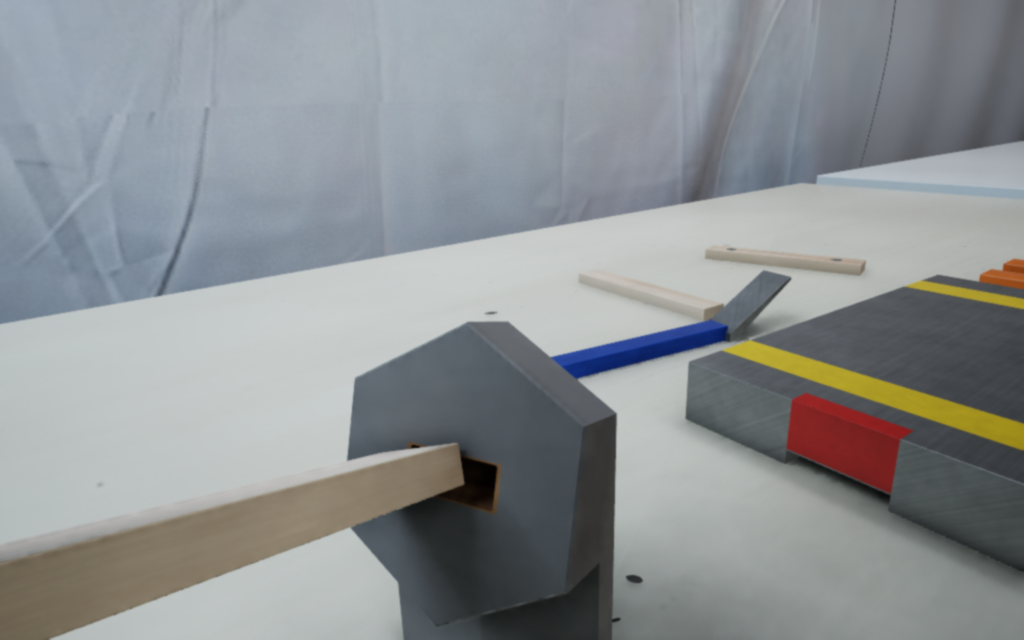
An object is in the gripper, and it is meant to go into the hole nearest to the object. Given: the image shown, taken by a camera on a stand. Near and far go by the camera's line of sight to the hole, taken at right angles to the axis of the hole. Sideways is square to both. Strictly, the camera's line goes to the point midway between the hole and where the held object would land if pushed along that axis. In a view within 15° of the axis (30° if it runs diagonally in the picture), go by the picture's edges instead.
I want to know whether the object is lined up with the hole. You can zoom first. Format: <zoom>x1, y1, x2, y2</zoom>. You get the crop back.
<zoom>150, 160, 630, 640</zoom>
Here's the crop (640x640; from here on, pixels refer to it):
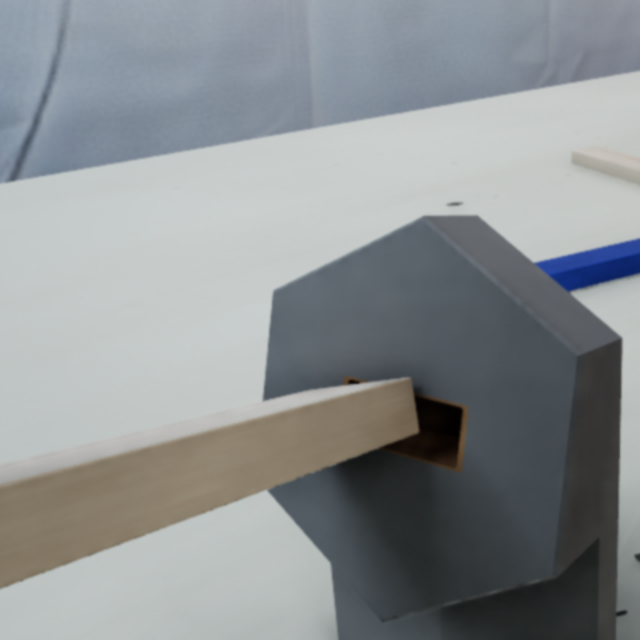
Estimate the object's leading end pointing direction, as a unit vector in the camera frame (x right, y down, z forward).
[0.46, 0.03, 0.89]
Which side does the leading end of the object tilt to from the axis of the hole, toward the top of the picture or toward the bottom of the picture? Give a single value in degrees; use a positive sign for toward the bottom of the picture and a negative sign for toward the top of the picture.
+1.5
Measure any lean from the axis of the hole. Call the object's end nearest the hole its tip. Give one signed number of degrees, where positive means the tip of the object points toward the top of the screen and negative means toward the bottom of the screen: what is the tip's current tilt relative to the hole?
-1.5
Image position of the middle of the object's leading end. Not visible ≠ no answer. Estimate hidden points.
(363, 410)
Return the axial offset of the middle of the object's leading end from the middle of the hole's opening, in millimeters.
1 mm
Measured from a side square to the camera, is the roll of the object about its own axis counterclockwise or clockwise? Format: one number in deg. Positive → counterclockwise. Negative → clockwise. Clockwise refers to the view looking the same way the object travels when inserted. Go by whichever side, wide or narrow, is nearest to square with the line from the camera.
-8.2
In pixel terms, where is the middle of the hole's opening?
(400, 422)
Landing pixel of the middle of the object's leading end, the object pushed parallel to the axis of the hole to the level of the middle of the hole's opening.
(368, 408)
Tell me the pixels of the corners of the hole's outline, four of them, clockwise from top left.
(348, 379), (463, 407), (456, 468), (342, 436)
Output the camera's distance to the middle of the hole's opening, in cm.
12.0 cm
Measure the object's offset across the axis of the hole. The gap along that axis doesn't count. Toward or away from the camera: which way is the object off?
Away from the camera
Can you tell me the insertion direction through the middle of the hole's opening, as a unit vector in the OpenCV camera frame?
[0.45, 0.00, 0.89]
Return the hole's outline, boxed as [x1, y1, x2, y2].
[342, 379, 463, 468]
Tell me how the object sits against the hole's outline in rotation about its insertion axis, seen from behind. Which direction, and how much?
Counterclockwise, 17.9 degrees
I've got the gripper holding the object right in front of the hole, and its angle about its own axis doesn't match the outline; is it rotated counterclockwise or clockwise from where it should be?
It's rotated 17.9° counterclockwise from where it should be.
